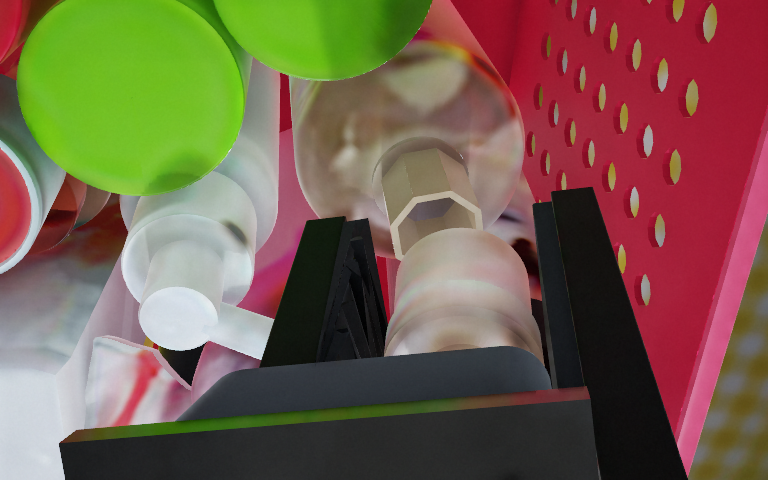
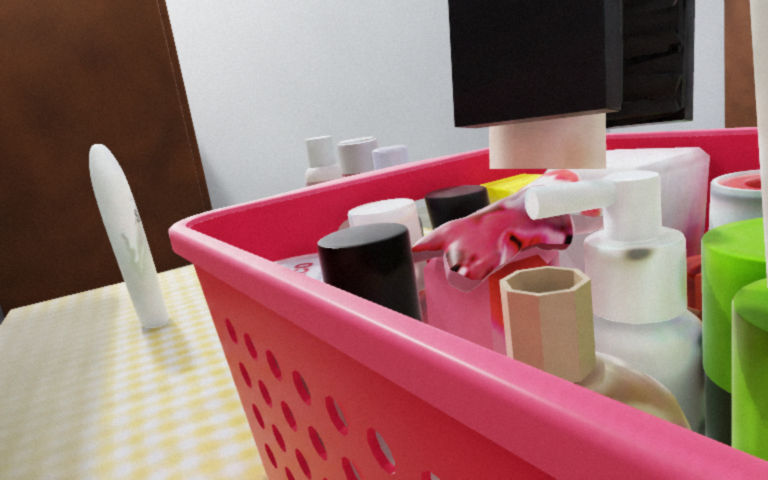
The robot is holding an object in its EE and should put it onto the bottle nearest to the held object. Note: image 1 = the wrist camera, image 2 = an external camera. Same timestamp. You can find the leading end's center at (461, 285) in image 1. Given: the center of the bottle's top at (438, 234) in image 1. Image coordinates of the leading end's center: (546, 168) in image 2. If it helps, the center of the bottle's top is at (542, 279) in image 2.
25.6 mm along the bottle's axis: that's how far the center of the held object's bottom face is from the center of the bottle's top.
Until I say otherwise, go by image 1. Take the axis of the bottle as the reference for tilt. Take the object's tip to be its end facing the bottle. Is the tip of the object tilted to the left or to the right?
The tip is tilted to the right.
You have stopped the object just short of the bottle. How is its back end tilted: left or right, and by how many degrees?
Left, 10.5°
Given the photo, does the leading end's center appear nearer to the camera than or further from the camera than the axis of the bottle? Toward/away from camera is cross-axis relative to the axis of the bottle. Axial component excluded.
nearer
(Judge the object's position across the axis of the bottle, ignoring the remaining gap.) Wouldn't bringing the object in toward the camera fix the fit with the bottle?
No
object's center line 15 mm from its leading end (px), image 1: (459, 334)
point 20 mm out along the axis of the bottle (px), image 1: (453, 286)
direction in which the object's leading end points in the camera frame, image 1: [0.10, -0.49, 0.86]
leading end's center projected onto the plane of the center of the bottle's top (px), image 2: (555, 283)
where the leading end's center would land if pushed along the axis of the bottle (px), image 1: (440, 218)
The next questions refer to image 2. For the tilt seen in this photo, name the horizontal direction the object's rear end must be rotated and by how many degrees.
Left, 6.4°
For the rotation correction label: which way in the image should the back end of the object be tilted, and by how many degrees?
Left, 6.4°
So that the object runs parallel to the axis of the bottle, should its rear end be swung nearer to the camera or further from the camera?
nearer
